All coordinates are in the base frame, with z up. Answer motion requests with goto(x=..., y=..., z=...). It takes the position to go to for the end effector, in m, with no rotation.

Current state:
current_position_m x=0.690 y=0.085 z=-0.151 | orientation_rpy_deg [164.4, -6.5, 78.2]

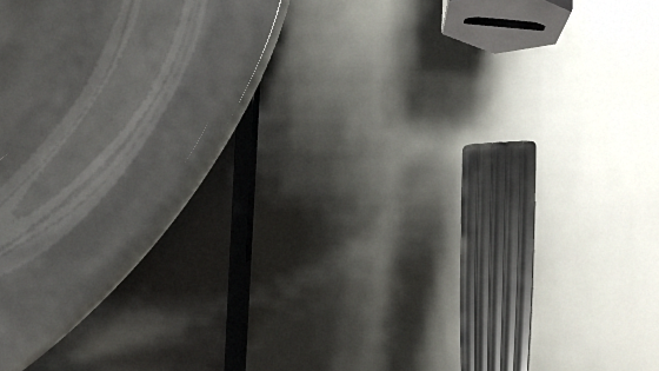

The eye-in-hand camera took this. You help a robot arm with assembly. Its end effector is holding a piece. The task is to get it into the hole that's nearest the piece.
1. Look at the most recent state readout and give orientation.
[164.4, -6.5, 78.2]
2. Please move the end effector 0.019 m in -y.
goto(x=0.690, y=0.066, z=-0.151)
